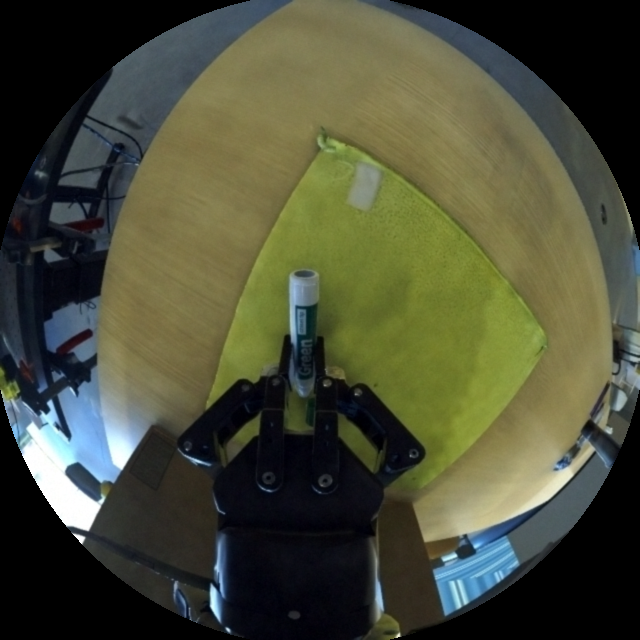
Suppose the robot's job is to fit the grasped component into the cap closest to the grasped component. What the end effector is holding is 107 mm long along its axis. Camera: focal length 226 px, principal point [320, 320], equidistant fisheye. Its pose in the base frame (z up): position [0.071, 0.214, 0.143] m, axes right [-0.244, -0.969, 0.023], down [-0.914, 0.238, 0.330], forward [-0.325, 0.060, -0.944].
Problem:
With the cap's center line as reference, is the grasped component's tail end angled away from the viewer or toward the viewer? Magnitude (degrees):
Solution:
toward, 13 deg

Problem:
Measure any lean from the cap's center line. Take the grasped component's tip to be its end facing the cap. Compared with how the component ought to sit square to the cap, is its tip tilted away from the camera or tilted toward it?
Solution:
Away from the camera

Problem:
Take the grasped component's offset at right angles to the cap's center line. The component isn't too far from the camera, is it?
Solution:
No, it isn't.

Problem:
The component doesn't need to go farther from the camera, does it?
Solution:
Yes, it does.

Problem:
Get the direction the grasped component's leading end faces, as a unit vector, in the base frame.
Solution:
[-0.94, 0.28, -0.22]

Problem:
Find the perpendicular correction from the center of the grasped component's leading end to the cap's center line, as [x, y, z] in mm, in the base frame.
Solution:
[-2.9, -9.9, -2.3]

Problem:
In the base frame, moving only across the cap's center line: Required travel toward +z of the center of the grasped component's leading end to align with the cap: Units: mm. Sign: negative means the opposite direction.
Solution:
-2.3

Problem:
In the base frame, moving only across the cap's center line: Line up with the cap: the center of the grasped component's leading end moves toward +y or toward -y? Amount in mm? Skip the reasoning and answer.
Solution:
-y, 9.9 mm

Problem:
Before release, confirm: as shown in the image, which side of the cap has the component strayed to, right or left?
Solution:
Left
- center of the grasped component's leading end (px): [303, 393]
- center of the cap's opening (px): [315, 402]
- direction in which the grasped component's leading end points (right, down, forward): [-0.04, 0.85, 0.53]
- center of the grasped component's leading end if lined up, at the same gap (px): [315, 392]
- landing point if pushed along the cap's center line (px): [303, 404]
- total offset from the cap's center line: 10.6 mm
